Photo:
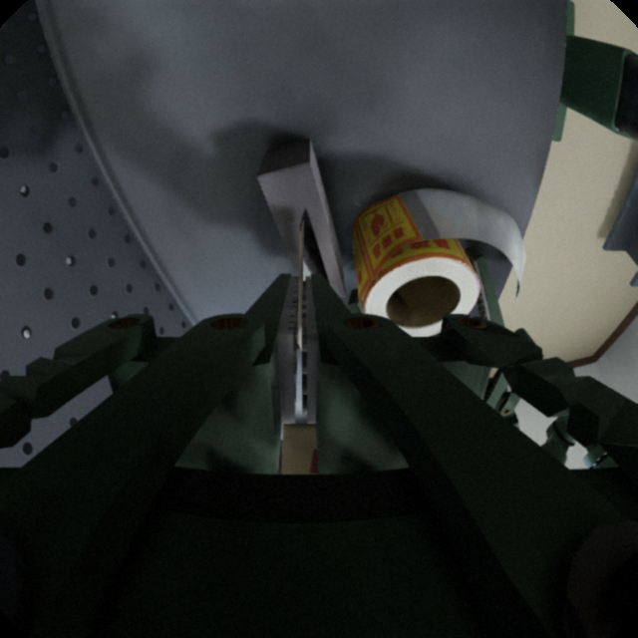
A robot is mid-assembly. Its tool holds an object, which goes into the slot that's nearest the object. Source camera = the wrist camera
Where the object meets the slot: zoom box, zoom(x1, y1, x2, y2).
zoom(240, 150, 410, 320)
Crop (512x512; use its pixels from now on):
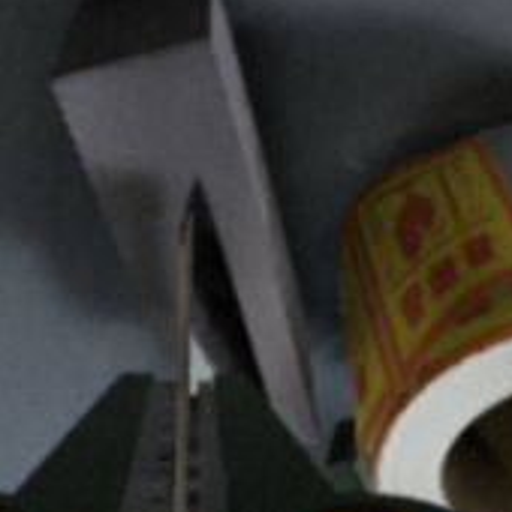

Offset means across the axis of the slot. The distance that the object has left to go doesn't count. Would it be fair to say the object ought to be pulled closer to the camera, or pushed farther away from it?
pulled

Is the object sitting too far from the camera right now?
Yes

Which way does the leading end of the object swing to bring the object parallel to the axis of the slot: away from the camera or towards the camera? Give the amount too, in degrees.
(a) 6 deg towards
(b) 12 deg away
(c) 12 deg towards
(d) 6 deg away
d

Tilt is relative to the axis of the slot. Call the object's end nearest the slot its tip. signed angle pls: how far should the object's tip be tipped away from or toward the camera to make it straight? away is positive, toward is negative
+6°

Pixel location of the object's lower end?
x=212, y=329

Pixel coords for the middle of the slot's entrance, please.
x=213, y=311

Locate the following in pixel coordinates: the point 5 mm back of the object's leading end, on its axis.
x=212, y=351

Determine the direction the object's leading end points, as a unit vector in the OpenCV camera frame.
[-0.03, -0.84, 0.54]

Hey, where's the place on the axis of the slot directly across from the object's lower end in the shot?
x=213, y=321

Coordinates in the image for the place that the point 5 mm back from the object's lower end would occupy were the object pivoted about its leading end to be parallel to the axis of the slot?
x=212, y=349

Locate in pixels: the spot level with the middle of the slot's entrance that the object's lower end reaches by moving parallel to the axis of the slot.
x=212, y=318
